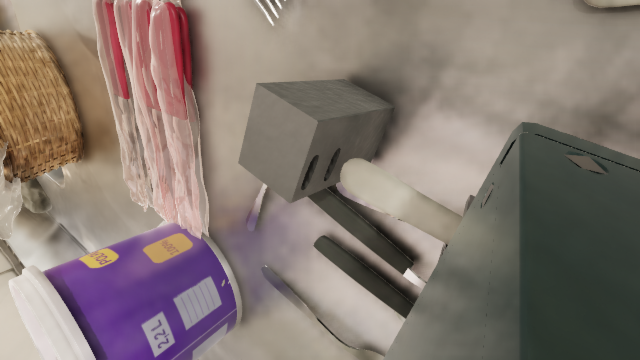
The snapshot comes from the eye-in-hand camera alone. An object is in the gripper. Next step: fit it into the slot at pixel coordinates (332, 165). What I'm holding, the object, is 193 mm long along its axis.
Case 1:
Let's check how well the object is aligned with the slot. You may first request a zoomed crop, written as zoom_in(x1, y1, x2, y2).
zoom_in(270, 90, 470, 290)
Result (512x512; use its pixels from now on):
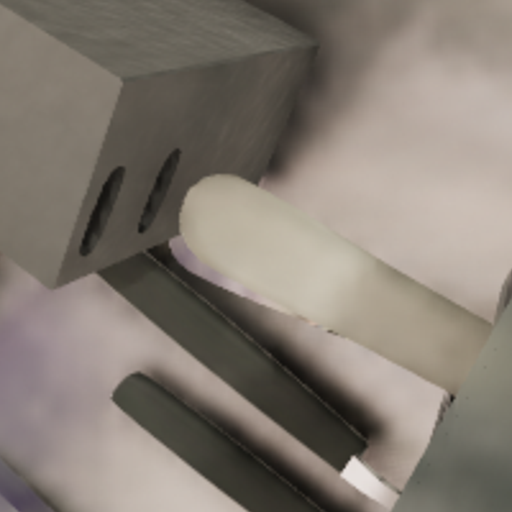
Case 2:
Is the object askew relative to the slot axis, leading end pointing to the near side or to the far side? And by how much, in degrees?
1° to the near side
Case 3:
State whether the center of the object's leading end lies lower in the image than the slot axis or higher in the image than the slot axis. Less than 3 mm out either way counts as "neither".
neither
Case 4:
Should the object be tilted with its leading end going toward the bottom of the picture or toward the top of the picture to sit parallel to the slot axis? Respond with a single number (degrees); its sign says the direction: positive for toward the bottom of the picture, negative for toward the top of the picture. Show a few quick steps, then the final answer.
Leading end at (184, 200)
50 mm back along its center line: (420, 331)
If it were straight, that would be at (407, 349)
The difference has a component of 22.2 px toward the top of the picture
At about 5.82 px/mm, that's 22.2 / 5.82 = 3.8 mm
Its rear end leans asin(3.8 / 50) = 4° that way, so its leading end points toward the bottom of the picture
Final answer: -4
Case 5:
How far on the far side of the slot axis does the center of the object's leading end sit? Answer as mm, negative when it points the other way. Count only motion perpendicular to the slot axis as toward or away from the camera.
-7.5
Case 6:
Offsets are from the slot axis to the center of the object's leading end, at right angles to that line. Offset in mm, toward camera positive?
7.5 mm
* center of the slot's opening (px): (159, 192)
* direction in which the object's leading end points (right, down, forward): [-0.79, -0.47, 0.40]
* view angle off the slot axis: 66°
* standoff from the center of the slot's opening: 8.9 mm
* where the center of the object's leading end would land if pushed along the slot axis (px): (150, 177)
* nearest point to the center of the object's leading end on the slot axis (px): (192, 214)
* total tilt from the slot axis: 5°
